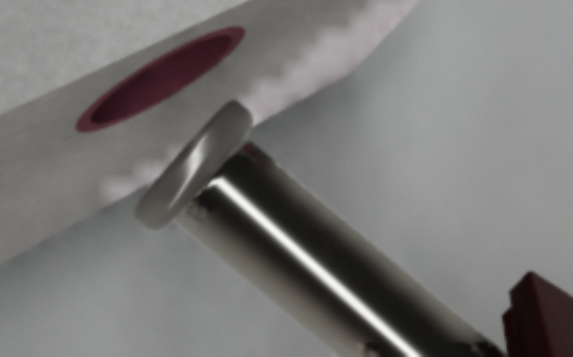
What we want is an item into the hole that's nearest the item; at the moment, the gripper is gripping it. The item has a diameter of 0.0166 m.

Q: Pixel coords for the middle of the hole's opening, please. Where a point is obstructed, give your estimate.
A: (163, 79)
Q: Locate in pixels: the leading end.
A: (181, 154)
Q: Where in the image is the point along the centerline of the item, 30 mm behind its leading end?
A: (388, 325)
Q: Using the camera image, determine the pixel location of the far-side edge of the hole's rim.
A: (170, 93)
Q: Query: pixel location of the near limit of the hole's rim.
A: (154, 64)
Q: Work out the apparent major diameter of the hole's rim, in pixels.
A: 163 px
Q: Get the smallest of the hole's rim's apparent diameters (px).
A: 33 px
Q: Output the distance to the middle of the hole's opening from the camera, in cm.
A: 14.0 cm
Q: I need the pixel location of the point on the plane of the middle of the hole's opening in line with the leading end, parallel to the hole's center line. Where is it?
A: (144, 94)
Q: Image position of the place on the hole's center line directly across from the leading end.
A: (200, 139)
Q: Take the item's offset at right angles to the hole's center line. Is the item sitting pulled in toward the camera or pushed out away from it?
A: Pushed out away from the camera, 1.7 mm.
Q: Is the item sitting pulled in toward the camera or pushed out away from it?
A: Pushed out away from the camera, 1.7 mm.
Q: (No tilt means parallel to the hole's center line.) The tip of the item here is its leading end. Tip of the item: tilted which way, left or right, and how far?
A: 18° to the left
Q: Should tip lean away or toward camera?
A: away
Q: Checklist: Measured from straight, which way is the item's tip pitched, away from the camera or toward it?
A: The tip is pitched 7° toward the camera.
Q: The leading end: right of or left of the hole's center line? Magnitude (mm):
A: left, 2.6 mm
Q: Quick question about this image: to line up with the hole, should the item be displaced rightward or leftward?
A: It should be displaced rightward.
